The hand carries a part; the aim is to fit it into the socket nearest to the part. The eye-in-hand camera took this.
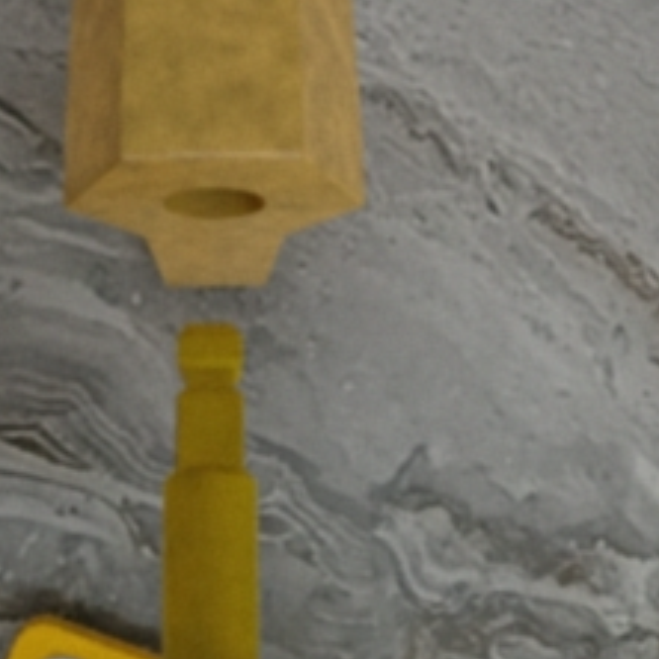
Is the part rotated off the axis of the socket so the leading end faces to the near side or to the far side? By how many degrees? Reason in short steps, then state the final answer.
If it were straight, the part would be seen about 82° from end-on
It's seen about 66° from end-on
Its tail end leans 82 - 66 = 16° to the near side, so its leading end points to the far side
Answer: Far side, 16°
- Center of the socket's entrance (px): x=214, y=204
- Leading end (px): x=209, y=331
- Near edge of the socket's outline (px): x=214, y=187
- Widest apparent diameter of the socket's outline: 103 px
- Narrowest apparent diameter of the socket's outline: 31 px
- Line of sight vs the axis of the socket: 72°
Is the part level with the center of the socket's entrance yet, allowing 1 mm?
No
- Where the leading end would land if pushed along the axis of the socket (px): x=209, y=195
